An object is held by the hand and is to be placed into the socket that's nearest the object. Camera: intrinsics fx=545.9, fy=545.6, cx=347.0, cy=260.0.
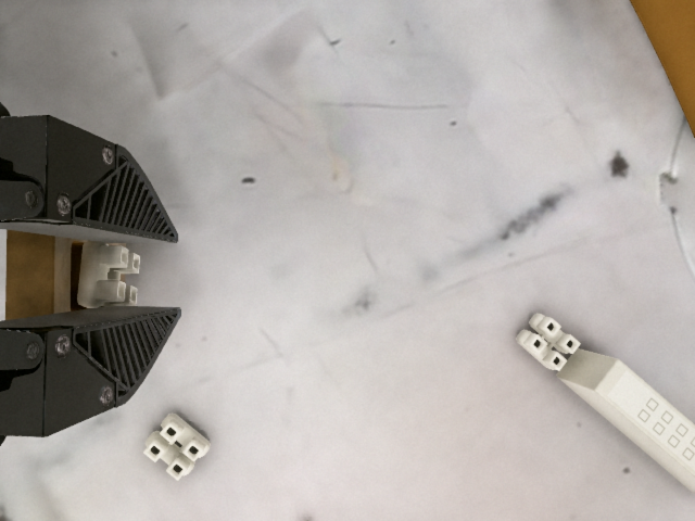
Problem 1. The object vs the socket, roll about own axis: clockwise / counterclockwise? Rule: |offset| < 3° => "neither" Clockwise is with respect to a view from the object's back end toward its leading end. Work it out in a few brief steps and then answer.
Across its leading end, its midline runs from x=86, y=308 to x=92, y=246
Matched to the socket, that would run from x=89, y=308 to x=89, y=245
So it's rolled about 12° clockwise
Final answer: Clockwise

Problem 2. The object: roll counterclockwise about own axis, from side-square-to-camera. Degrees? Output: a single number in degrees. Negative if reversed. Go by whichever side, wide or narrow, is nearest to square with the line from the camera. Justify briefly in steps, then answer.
Across its leading end, its midline runs from x=86, y=308 to x=92, y=246
Square to the camera, that would run from x=89, y=308 to x=90, y=245
So it's rolled about 11° clockwise
Final answer: -11

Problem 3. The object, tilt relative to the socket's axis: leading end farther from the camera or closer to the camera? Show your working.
Leading end at x=89, y=276
10 mm back along its center line: x=117, y=276
If it were straight, that would be at x=119, y=277
The difference has a component of 1.1 px closer to the camera
At about 0.86 px/mm, that's 1.1 / 0.86 = 1.3 mm
Its back end leans asin(1.3 / 10) = 7° that way, so its leading end points farther from the camera
Final answer: Farther

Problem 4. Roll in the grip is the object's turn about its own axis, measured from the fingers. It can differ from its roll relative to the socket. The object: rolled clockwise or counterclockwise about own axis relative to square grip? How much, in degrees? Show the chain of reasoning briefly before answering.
Across its leading end, its midline runs from x=86, y=308 to x=92, y=246
Square in the fingers, that would run from x=89, y=308 to x=90, y=245
So it's rolled about 11° clockwise
Final answer: Clockwise, 11°

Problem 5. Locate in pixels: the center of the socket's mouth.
x=81, y=277

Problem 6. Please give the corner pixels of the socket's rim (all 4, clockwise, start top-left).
x=71, y=240, x=92, y=243, x=91, y=310, x=70, y=314

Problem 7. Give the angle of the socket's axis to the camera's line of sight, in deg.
71°

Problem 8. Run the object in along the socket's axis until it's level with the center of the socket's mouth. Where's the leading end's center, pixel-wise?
x=78, y=276
